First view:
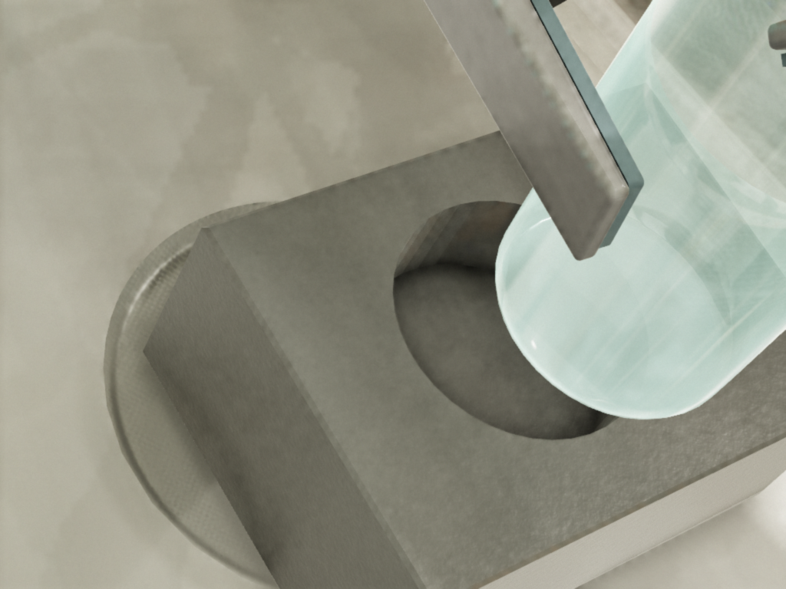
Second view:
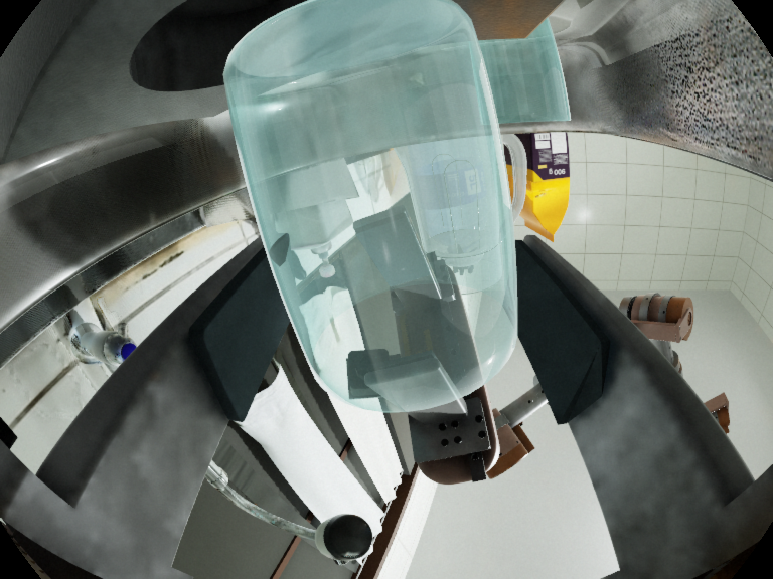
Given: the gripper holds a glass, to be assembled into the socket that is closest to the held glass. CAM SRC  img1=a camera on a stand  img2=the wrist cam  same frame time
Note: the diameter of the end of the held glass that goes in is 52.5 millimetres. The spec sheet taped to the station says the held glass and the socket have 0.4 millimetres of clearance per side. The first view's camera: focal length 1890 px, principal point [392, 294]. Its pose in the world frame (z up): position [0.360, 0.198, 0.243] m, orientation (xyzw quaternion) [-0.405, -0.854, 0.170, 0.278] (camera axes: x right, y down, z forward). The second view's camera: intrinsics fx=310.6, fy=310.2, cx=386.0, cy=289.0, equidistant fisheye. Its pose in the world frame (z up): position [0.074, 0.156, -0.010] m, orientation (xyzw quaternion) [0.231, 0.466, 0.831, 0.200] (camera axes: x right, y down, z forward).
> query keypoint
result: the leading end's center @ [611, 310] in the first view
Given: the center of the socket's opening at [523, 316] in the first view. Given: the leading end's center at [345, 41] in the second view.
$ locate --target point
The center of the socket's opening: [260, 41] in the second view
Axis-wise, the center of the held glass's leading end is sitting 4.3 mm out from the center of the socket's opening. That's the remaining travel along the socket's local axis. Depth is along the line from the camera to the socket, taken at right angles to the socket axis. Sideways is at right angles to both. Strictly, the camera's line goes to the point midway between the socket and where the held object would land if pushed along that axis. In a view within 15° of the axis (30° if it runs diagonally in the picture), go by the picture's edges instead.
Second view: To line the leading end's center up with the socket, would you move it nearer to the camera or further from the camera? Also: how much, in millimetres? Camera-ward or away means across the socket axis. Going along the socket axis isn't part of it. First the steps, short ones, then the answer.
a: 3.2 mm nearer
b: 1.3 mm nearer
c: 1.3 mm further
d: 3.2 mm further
The second view: leading end at [345, 41], socket at [260, 41]
The first view: leading end at [611, 310], socket at [523, 316]
Let g be the gap along the axis, d the offset away from the second view's camera, and s the offset to the right in the second view
s ≈ 16.8 mm
In the second view it looks 3.6 mm out along the axis: 0.92 g + 0.38 d - 0.05 s = 3.6
In the first view it looks 11.3 mm out along the axis: 0.64 g - 0.54 d + 0.55 s = 11.3
Solving: g = 4.3 mm, d = 1.3 mm
=> b

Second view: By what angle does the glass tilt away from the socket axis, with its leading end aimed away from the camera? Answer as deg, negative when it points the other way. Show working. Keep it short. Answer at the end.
Leading end at [345, 41]
50 mm back along its center line: [395, 257]
If it were straight, that would be at [393, 256]
The difference has a component of 1.4 px nearer to the camera
At about 1.69 px/mm, that's 1.4 / 1.69 = 0.8 mm
Its back end leans asin(0.8 / 50) = 1° that way, so its leading end points further from the camera
=> 1

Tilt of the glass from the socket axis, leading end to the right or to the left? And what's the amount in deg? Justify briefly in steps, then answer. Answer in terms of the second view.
Leading end at [345, 41]
50 mm back along its center line: [395, 257]
If it were straight, that would be at [393, 256]
The difference has a component of 1.5 px to the right
At about 4.29 px/mm, that's 1.5 / 4.29 = 0.3 mm
Its back end leans asin(0.3 / 50) = 0° that way
=> 0°

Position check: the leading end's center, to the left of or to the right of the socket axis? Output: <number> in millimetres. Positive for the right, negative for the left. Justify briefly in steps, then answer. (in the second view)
Leading end at [345, 41], socket at [260, 41]
Gap along the axis ≈ 4.3 mm
Pushed straight in, it lands at [341, 24]
Its miss has a component of 83.3 px to the right
Scale that way ≈ 4.95 px/mm
Offset = 83.3 / 4.95 = 16.8 mm
=> 16.8
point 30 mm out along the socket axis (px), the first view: [588, 231]
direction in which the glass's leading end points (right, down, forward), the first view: [-0.34, 0.53, 0.78]
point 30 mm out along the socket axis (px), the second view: [292, 173]
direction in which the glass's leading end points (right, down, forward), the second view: [-0.21, -0.87, -0.45]
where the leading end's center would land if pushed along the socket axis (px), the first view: [601, 321]
